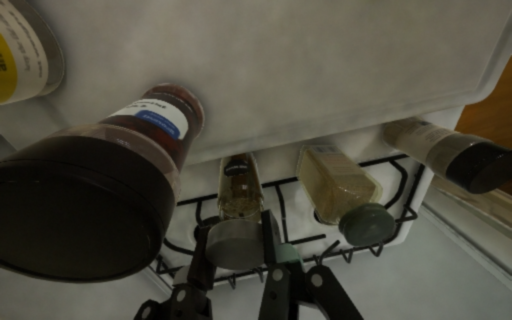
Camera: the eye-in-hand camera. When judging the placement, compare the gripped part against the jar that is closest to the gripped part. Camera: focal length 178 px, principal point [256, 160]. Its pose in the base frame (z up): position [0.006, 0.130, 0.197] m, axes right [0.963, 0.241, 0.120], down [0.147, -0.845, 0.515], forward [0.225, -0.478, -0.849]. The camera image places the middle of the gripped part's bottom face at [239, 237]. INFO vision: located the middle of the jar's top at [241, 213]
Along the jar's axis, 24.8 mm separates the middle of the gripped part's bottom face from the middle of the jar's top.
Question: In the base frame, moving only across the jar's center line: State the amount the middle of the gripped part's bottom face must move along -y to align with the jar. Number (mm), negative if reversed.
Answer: 2.2
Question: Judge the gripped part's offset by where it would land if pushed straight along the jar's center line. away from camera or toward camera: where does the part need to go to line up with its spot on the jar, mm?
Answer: away from camera, 3.0 mm
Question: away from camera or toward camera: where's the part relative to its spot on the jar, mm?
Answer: toward camera, 3.0 mm
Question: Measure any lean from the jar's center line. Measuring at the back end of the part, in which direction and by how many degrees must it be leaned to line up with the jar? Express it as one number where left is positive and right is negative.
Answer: -5°
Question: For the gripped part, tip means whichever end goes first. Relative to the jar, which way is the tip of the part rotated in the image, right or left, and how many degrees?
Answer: Right, 5 degrees
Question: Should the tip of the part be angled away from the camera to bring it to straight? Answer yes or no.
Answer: yes
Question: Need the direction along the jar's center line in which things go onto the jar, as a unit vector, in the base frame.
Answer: [0.00, 0.00, -1.00]
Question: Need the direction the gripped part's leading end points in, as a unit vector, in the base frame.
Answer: [0.06, 0.10, -0.99]
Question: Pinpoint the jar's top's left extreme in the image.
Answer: [218, 215]
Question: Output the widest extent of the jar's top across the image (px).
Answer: 45
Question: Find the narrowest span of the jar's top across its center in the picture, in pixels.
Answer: 31
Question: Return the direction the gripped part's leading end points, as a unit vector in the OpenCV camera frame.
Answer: [-0.04, -0.59, 0.81]
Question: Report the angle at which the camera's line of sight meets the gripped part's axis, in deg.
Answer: 60
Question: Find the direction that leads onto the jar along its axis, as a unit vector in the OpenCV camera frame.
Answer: [-0.12, -0.51, 0.85]
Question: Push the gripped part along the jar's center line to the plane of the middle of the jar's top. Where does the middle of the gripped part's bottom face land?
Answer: [238, 211]
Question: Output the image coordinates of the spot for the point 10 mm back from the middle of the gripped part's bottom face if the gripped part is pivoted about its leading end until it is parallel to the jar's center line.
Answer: [239, 250]
